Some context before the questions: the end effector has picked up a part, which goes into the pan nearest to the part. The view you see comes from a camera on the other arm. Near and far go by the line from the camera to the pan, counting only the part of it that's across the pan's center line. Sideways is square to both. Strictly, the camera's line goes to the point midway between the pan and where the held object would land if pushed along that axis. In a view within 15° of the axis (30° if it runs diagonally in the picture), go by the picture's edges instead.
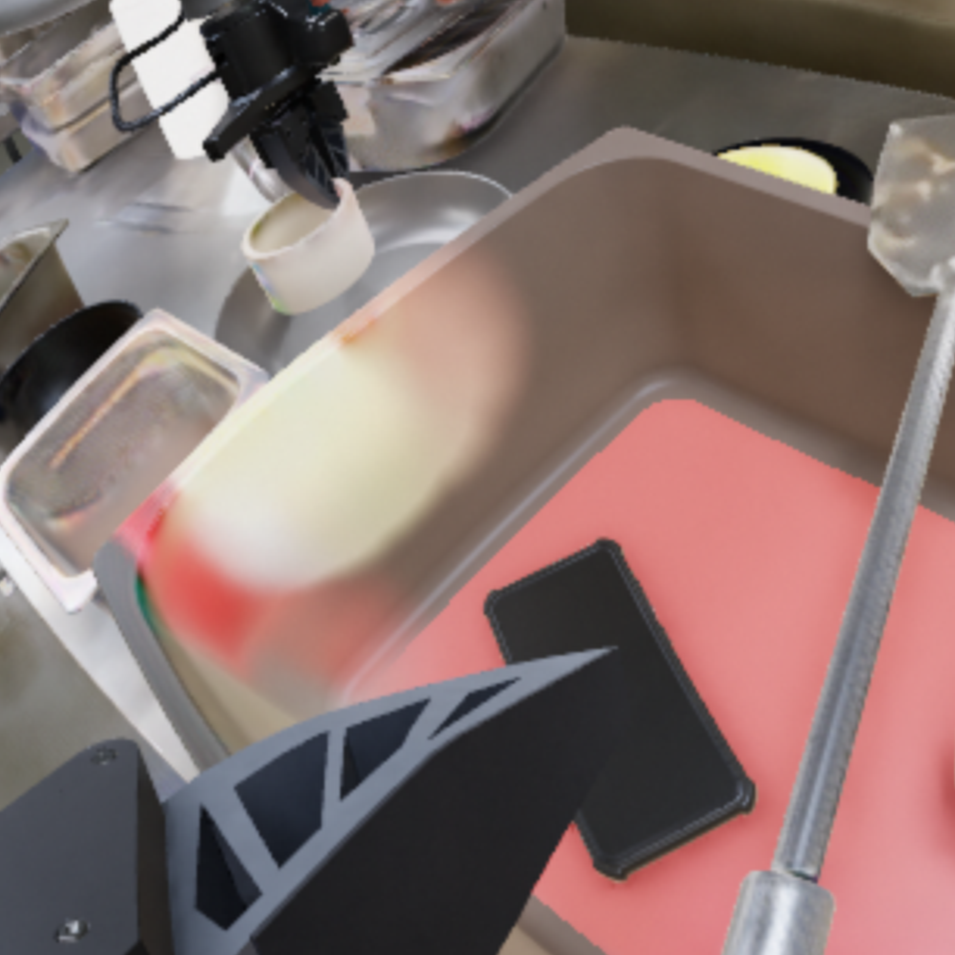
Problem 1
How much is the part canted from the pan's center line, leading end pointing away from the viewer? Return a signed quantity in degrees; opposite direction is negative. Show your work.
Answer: If it were straight, the part would be seen about 61° from end-on
It's seen about 64° from end-on
Its rear end leans 64 - 61 = 3° away from the viewer, so its leading end points toward the viewer
Answer: -3
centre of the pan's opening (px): (361, 271)
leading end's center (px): (321, 271)
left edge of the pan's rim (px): (215, 356)
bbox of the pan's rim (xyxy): [214, 172, 520, 399]
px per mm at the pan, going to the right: 1.4
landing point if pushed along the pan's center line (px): (324, 277)
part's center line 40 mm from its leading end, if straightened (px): (301, 226)
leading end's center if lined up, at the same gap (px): (358, 266)
